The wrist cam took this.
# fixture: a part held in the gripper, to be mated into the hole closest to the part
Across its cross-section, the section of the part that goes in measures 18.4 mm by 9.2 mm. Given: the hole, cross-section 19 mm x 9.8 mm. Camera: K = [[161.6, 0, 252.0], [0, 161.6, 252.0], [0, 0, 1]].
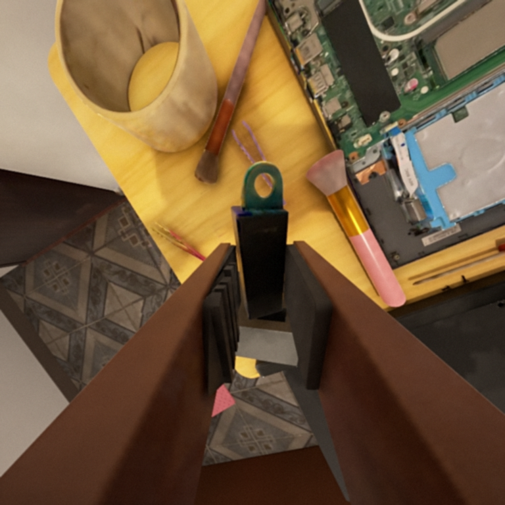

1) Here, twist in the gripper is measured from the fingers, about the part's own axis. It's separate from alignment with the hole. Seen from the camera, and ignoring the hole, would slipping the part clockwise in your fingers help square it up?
Yes

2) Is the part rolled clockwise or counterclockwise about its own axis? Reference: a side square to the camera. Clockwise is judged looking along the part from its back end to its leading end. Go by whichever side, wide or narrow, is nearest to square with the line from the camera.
Counterclockwise

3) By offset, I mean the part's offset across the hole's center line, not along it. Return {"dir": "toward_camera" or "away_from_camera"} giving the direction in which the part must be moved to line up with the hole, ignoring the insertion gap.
{"dir": "away_from_camera"}

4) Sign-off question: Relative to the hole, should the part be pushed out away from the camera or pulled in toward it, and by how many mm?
Out away from the camera, 6.3 mm

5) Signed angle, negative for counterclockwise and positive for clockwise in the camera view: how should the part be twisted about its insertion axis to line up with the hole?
26.4°

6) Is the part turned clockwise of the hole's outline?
No.

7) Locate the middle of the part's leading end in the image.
[263, 308]

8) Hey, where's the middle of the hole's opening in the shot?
[270, 313]

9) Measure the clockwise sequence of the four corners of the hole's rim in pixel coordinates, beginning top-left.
[255, 305], [286, 308], [286, 322], [253, 318]

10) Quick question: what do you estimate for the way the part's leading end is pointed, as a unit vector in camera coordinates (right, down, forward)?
[0.05, 0.83, 0.55]

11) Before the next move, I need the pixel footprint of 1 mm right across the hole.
1.7

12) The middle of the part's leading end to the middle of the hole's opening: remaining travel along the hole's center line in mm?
12.2 mm

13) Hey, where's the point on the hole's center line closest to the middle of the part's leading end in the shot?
[270, 299]

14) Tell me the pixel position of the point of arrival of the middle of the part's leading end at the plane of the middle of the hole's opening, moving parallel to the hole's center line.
[263, 322]

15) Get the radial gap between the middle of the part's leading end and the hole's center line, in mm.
7.4 mm
